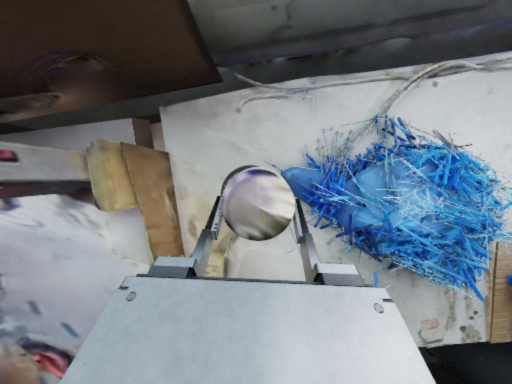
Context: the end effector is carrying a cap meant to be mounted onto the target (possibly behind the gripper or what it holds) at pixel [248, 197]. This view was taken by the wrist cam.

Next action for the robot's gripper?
Swing the cap's back end 8° toward the top of the picture, pivoting on its leading end. Shift the cap 11.0 mm to the left. Then push it straight on.
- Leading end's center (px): x=258, y=199
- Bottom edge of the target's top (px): x=248, y=224
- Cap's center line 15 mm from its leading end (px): x=257, y=203
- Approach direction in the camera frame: [0.03, -0.09, 1.00]
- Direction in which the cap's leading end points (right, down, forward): [0.05, -0.22, 0.97]
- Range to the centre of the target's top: 19.6 cm
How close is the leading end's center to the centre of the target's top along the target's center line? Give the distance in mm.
Hard to tell when looking along the axis: roughly 2 to 22 mm. A look from the side would settle it.
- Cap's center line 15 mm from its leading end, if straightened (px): x=258, y=201
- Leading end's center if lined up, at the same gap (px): x=247, y=198
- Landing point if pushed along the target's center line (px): x=258, y=198
